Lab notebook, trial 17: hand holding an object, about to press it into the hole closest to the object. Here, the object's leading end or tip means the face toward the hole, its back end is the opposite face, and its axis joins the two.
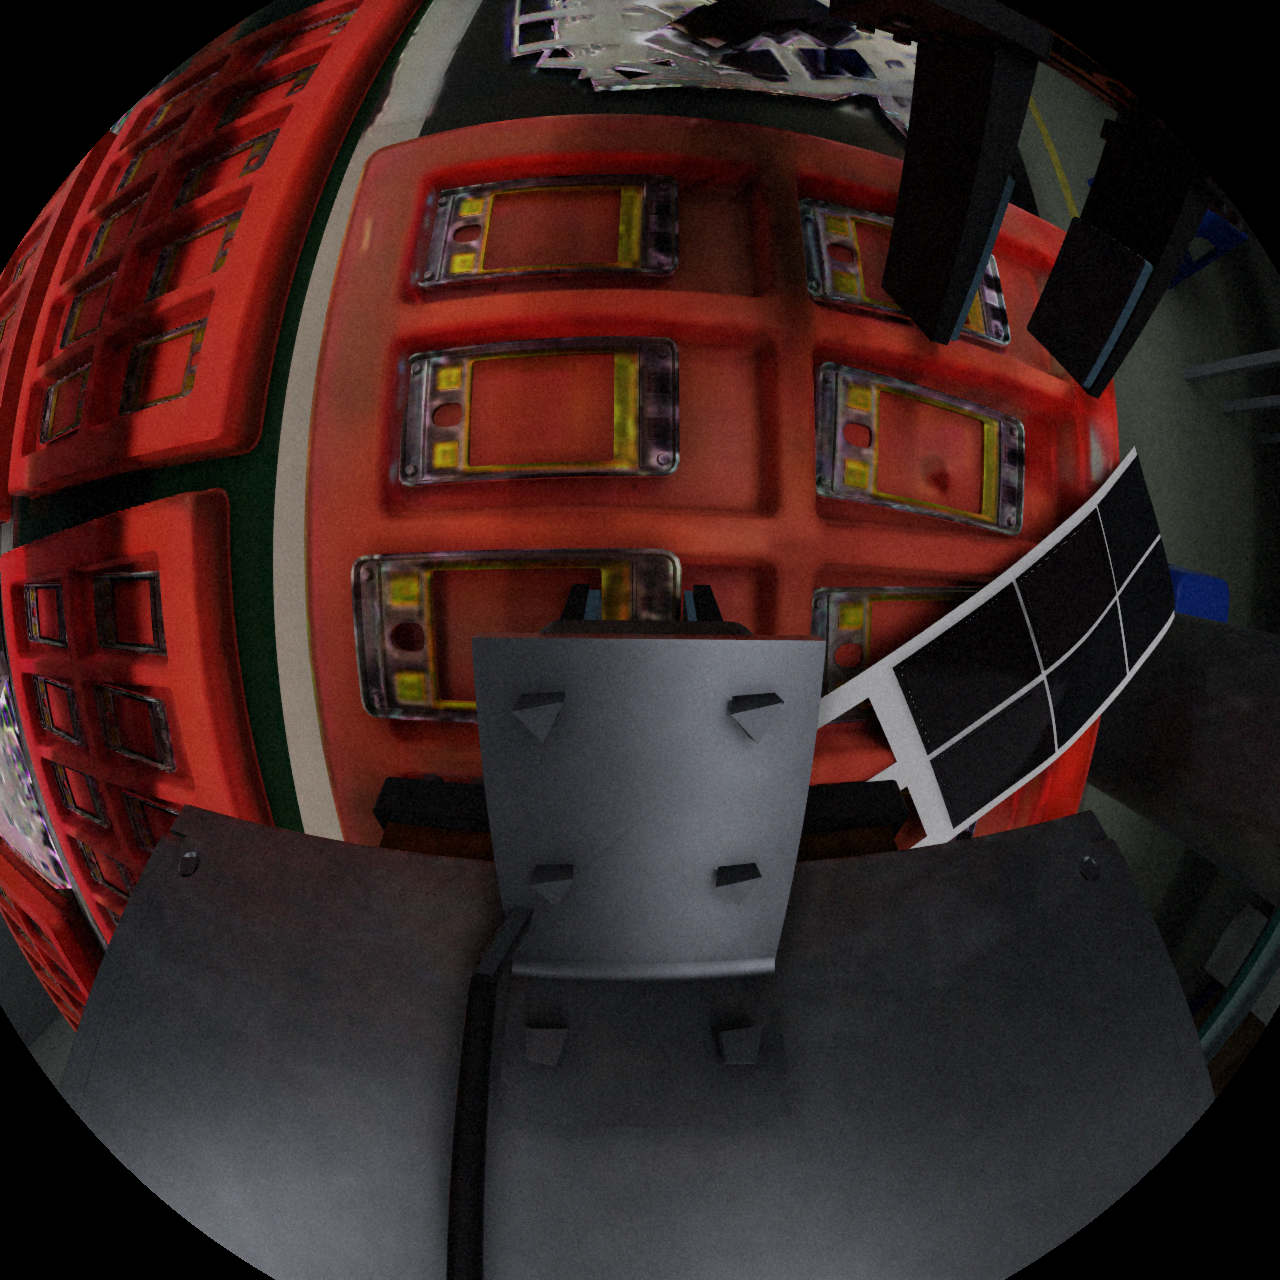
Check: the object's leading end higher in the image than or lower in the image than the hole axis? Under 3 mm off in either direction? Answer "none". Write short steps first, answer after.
Leading end at (507, 636), hole at (569, 657)
Gap along the axis ≈ 14.8 mm
Pushed straight in, it lands at (519, 628)
Its miss has a component of 28.7 px toward the top of the picture
Scale that way ≈ 3.19 px/mm
Offset = 28.7 / 3.19 = 9.0 mm
Answer: Higher
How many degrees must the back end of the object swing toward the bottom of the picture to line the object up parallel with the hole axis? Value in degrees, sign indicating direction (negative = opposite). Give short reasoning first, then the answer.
Leading end at (507, 636)
10 mm back along its center line: (498, 643)
If it were straight, that would be at (498, 643)
The difference has a component of 0.0 px toward the top of the picture
At about 3.76 px/mm, that's 0.0 / 3.76 = 0.0 mm
Its back end leans asin(0.0 / 10) = 0° that way
Answer: 0
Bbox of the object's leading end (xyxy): [357, 549, 680, 722]
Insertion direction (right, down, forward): [-0.01, -0.18, 0.98]
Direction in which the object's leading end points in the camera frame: [0.00, -0.18, 0.98]
